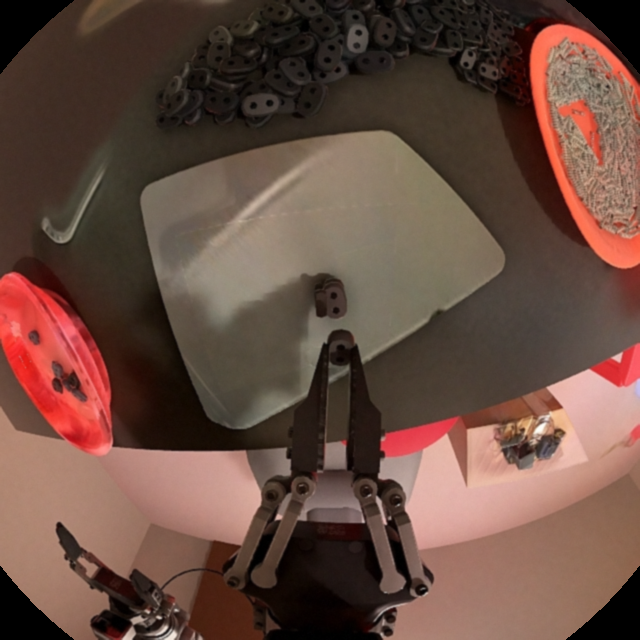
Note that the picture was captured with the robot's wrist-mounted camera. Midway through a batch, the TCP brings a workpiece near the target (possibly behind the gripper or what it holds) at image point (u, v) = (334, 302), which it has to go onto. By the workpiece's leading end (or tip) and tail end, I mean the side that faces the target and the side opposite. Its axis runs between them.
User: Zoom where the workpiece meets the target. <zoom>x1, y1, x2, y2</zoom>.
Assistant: <zoom>280, 240, 410, 370</zoom>
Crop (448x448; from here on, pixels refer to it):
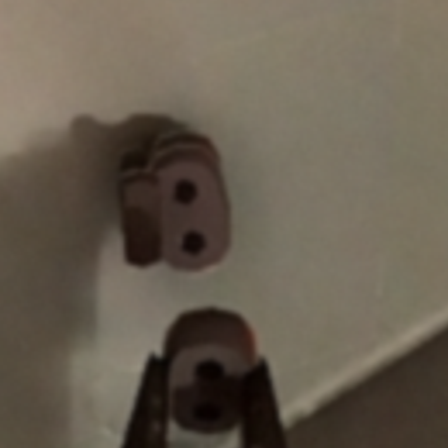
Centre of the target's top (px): [188, 217]
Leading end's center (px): [209, 354]
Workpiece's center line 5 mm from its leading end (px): [208, 380]
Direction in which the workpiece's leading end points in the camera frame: [0.07, -0.67, 0.74]
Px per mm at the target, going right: 6.1
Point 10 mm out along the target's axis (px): [188, 238]
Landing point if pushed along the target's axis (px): [208, 284]
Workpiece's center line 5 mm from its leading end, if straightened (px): [209, 371]

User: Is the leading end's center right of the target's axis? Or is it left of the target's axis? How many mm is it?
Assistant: Right, 3 mm

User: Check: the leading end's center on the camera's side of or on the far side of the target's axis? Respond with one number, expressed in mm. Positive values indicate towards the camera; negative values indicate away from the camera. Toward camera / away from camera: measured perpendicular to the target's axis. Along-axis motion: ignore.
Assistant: -12

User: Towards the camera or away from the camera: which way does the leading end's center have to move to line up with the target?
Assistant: Towards

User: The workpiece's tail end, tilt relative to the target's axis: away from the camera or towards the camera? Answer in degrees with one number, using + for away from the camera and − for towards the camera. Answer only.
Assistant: 18.9
